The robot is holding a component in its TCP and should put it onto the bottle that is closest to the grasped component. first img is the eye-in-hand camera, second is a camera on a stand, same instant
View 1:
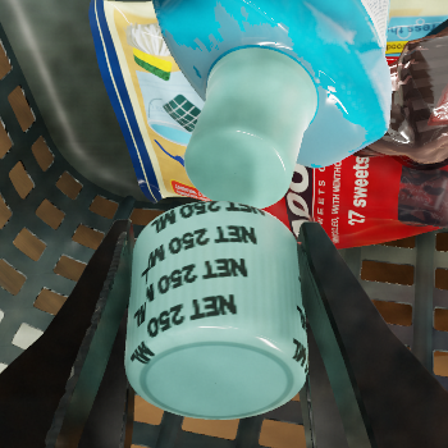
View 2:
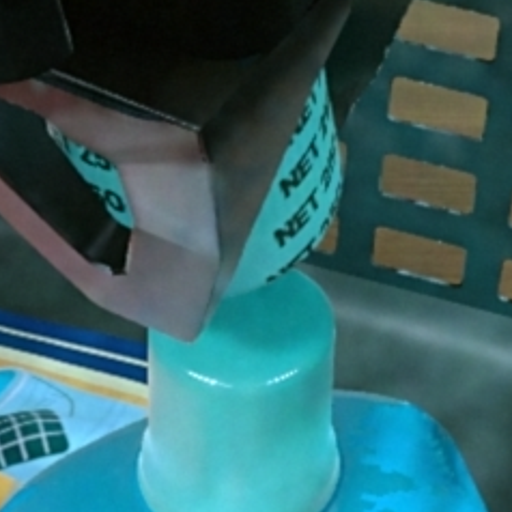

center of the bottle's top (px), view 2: x=242, y=316
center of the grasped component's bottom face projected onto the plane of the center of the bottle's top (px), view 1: x=236, y=189
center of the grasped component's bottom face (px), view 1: x=216, y=253
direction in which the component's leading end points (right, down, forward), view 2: [0.03, 0.66, 0.75]
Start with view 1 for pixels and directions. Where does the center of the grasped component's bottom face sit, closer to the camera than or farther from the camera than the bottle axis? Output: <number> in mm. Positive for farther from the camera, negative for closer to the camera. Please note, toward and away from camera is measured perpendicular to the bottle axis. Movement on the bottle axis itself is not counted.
+5
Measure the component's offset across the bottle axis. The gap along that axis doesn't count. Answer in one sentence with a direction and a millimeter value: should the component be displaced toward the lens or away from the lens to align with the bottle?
It should be displaced 5 mm toward the lens.
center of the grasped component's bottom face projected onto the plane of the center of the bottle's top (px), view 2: x=209, y=303
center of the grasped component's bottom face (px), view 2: x=209, y=195
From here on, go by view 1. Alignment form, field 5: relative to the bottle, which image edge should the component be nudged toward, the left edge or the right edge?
Left edge
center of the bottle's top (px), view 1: x=235, y=173
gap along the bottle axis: 19 mm
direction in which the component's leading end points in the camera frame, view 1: [0.02, -0.68, 0.73]
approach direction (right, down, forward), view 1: [0.26, -0.66, 0.71]
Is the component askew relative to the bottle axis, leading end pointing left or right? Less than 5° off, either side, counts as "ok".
left
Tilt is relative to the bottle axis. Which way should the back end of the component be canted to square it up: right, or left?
It should be canted left.
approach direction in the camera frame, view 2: [-0.09, 0.80, 0.59]
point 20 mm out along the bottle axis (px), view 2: x=244, y=200
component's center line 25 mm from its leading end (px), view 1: x=216, y=365
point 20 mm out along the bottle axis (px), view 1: x=212, y=241
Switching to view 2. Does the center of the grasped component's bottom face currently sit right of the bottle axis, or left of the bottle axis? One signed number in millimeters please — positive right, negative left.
-4
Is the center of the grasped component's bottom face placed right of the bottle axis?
no
